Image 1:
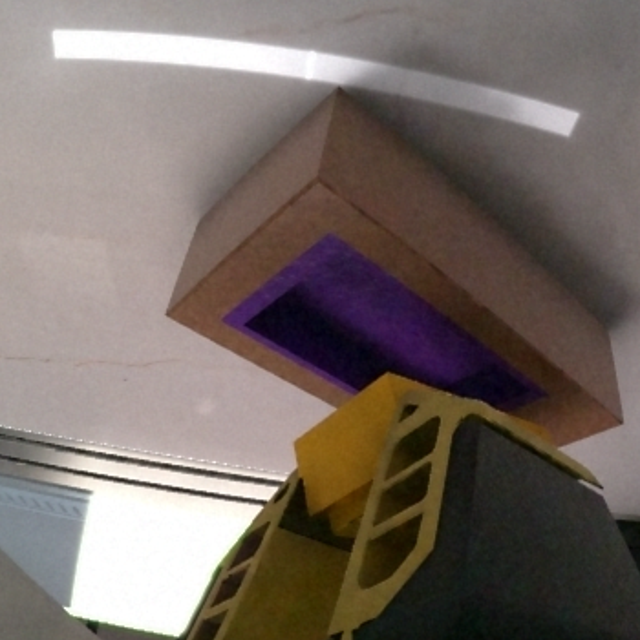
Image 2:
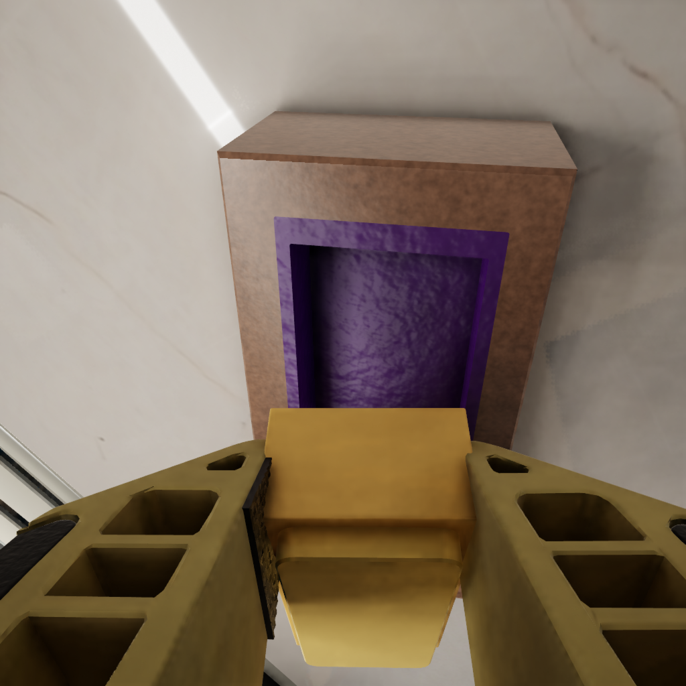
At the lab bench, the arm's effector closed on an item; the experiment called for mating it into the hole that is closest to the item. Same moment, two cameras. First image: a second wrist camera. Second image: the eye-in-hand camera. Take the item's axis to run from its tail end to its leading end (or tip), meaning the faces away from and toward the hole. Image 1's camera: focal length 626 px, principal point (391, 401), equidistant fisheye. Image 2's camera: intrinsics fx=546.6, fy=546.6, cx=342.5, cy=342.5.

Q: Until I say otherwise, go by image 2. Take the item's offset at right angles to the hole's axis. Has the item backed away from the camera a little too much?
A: Yes
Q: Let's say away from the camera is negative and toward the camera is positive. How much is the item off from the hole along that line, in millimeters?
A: -14.5 mm
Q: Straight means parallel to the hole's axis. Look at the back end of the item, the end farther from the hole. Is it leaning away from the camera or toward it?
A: Away
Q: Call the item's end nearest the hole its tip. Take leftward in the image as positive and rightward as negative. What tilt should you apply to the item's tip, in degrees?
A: -11°
